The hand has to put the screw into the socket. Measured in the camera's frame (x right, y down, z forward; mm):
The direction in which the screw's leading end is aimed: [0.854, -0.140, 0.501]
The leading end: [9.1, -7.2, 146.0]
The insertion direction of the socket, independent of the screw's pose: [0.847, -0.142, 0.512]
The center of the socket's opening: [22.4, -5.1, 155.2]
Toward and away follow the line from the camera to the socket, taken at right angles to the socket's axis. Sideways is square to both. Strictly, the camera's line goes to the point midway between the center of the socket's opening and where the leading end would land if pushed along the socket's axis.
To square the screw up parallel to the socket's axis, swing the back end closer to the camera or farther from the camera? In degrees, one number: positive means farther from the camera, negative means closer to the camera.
-1
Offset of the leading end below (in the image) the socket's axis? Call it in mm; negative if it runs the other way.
-4.3
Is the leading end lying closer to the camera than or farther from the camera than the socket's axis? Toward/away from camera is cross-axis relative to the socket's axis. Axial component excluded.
closer
